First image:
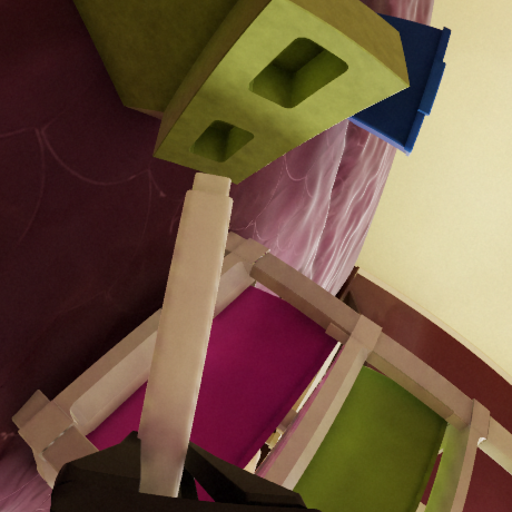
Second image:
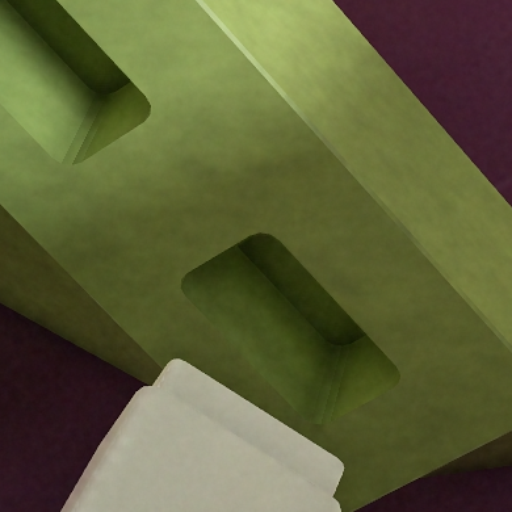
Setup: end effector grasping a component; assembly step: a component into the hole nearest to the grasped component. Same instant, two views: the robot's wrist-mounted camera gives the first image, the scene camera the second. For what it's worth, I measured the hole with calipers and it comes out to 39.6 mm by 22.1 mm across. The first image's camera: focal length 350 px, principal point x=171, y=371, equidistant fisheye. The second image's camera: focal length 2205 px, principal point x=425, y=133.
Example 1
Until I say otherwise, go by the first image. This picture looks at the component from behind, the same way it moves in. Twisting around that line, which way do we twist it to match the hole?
Clockwise.

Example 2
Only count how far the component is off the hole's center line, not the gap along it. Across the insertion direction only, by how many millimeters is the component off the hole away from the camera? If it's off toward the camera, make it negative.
-3 mm

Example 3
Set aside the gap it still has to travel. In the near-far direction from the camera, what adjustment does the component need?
Move it farther from the camera.

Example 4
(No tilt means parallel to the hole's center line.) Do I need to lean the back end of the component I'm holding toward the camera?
No.

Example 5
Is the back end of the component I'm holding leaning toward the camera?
Yes.

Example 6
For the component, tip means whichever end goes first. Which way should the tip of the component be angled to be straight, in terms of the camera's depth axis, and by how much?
Toward the camera, 6°
